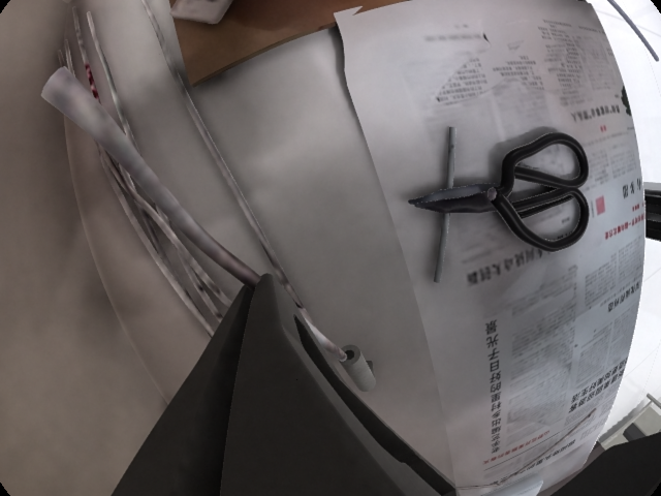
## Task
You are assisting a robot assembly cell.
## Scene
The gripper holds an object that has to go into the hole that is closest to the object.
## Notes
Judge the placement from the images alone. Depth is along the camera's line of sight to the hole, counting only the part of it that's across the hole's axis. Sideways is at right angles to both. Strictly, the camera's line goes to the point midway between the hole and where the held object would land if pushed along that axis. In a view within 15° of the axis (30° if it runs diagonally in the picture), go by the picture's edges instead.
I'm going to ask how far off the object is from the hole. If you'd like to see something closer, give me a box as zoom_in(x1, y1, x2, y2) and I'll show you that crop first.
zoom_in(300, 290, 410, 400)
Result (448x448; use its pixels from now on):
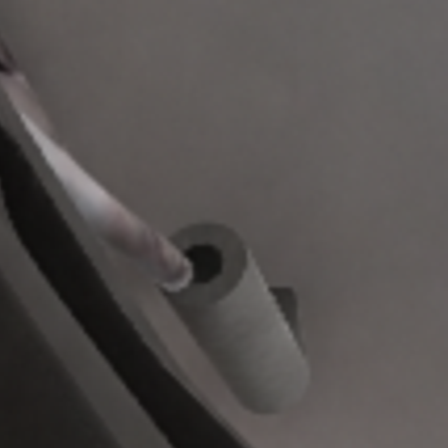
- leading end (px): (174, 273)
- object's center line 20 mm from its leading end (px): (119, 232)
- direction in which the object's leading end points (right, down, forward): [0.35, 0.56, 0.75]
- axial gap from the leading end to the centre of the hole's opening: 4.0 mm
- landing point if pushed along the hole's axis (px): (183, 286)
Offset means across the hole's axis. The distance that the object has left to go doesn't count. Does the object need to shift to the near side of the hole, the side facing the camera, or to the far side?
far
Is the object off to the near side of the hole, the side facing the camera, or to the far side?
near
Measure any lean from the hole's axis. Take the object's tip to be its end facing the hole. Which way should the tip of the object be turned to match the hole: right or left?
Left
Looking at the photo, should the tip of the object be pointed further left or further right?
It should be pointed further left.
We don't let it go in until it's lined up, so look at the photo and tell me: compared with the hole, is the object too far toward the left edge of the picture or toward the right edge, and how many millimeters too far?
Toward the left edge, 3.5 mm
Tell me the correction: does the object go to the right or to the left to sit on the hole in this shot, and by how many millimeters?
To the right, 3.5 millimeters
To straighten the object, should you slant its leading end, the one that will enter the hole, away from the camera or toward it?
toward
